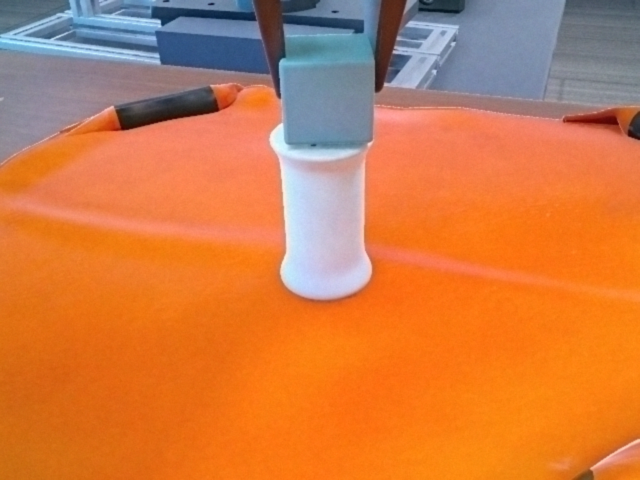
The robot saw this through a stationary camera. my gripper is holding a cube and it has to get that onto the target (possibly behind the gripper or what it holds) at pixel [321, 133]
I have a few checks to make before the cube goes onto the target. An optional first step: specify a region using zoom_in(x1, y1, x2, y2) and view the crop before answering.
zoom_in(220, 0, 450, 230)
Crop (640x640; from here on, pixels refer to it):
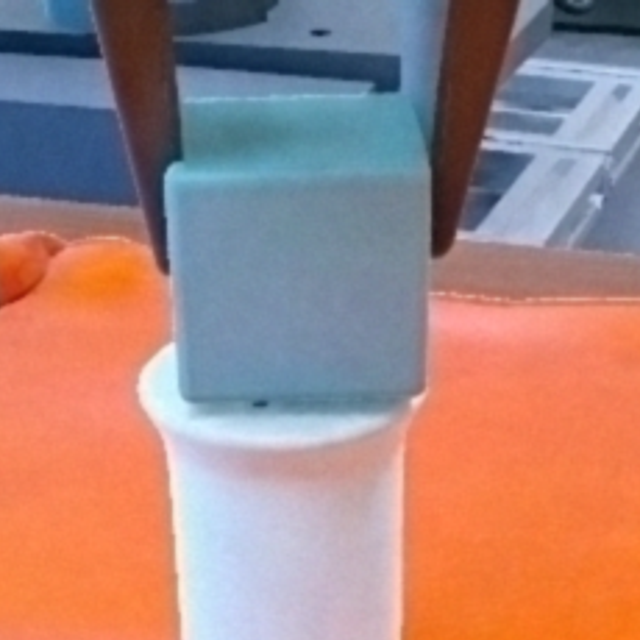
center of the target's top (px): [282, 370]
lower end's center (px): [302, 354]
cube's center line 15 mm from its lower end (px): [298, 210]

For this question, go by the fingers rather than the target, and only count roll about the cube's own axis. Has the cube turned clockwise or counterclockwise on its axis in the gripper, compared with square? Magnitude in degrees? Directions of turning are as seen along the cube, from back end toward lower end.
clockwise, 5 degrees
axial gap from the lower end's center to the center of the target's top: 1.1 mm
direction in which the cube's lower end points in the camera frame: [0.03, 0.82, 0.56]

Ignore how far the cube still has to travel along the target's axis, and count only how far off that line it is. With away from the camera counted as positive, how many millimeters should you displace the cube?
-1.4 mm

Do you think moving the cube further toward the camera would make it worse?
No
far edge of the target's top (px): [281, 312]
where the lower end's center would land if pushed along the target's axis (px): [302, 364]
